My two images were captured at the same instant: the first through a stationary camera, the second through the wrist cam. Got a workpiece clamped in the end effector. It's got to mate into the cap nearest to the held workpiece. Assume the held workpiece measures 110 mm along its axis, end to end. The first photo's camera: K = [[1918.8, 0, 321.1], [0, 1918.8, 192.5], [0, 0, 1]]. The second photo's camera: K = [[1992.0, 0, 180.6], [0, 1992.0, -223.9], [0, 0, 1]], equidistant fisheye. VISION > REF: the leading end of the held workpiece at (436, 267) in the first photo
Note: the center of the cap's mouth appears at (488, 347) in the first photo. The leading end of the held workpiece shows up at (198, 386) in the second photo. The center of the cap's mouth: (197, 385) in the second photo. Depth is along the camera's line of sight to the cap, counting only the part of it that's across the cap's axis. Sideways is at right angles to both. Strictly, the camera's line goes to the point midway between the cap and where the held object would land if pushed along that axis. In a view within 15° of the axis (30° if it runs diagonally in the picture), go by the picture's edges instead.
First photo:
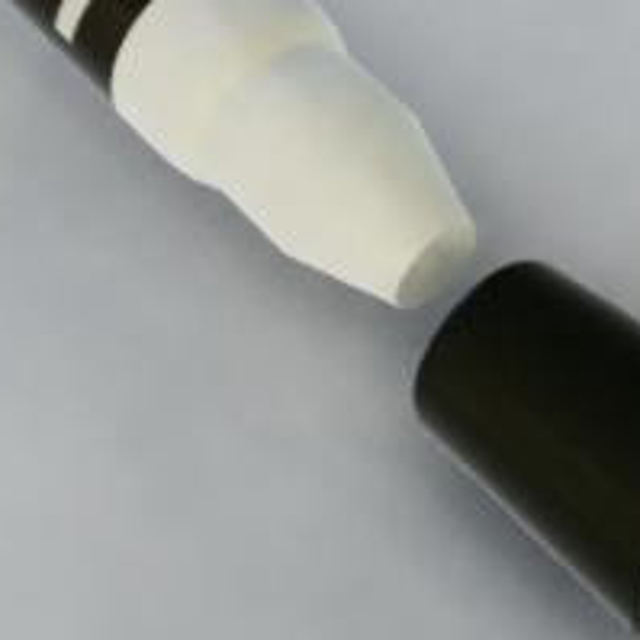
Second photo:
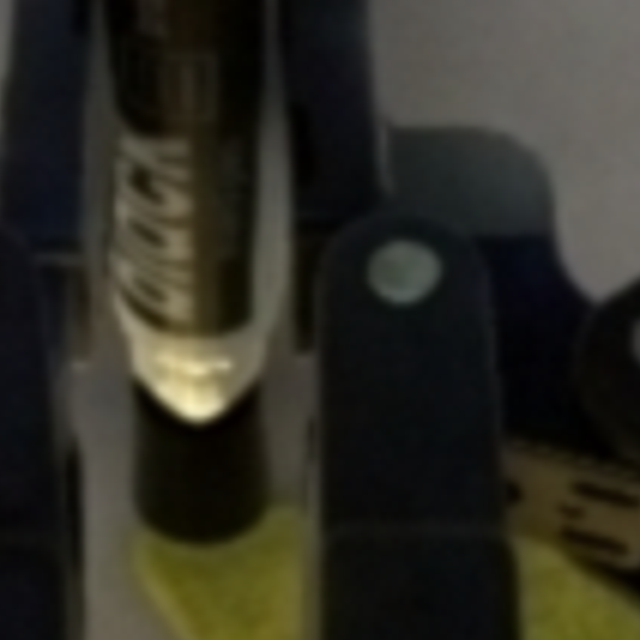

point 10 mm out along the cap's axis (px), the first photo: (395, 276)
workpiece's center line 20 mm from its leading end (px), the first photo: (265, 104)
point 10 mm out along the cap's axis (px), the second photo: (194, 335)
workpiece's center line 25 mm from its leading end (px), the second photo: (197, 281)
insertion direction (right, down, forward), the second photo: [0.03, 0.79, 0.61]
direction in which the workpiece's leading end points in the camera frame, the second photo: [0.01, 0.69, 0.73]
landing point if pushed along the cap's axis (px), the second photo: (199, 413)
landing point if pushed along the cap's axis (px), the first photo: (491, 308)
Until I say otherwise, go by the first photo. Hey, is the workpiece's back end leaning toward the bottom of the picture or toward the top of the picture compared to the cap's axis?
up
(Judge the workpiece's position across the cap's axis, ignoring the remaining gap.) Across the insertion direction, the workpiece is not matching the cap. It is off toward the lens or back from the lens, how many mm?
Toward the lens, 3 mm.
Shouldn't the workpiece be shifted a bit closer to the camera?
No
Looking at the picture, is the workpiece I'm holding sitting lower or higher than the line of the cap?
higher
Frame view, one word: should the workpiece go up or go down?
down
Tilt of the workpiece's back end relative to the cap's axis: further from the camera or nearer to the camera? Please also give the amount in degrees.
7° nearer
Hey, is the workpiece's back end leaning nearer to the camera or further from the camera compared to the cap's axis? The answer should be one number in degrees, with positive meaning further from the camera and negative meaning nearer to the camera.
-7
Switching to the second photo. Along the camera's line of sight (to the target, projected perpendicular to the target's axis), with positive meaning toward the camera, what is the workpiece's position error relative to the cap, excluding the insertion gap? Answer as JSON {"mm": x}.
{"mm": 4}
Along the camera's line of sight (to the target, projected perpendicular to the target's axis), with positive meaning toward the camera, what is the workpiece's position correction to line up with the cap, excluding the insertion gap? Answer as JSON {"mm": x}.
{"mm": -4}
